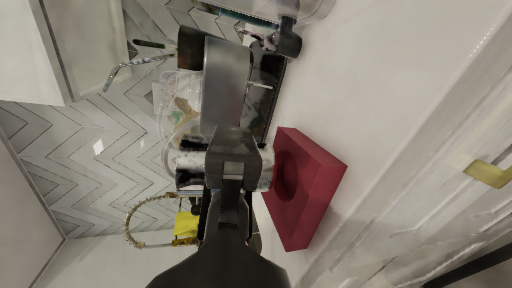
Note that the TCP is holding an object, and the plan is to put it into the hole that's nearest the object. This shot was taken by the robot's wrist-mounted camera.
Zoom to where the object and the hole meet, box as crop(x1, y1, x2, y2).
crop(140, 60, 350, 270)
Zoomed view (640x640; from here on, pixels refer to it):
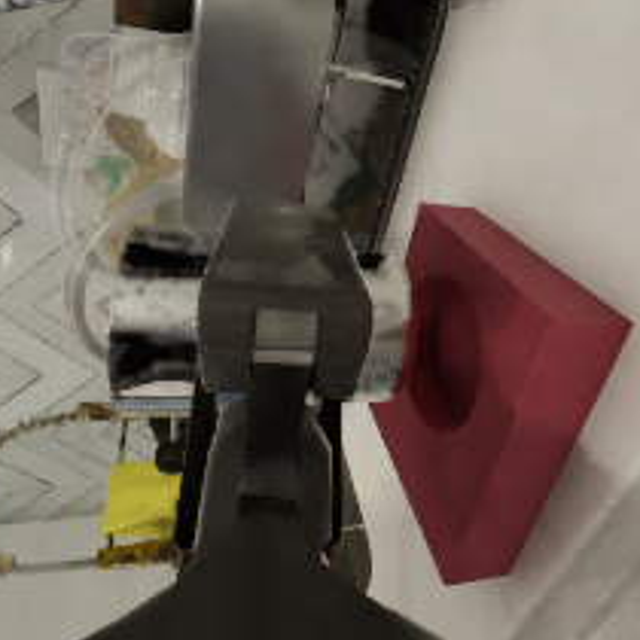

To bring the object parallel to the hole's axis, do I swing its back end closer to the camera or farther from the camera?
Closer

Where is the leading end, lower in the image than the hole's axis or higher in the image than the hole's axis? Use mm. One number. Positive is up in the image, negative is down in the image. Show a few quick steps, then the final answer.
Leading end at (397, 327), hole at (435, 350)
Gap along the axis ≈ 15.6 mm
Pushed straight in, it lands at (432, 327)
Its miss has a component of 22.6 px up in the image
Scale that way ≈ 2.51 px/mm
Offset = 22.6 / 2.51 = 9.0 mm
Answer: 9.0

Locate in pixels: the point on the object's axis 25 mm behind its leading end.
(335, 324)

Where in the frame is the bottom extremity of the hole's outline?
(437, 432)

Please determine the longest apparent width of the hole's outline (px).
163

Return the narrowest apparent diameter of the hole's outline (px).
78

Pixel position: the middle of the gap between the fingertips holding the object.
(270, 303)

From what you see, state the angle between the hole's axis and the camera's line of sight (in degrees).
61

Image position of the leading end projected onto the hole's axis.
(400, 350)
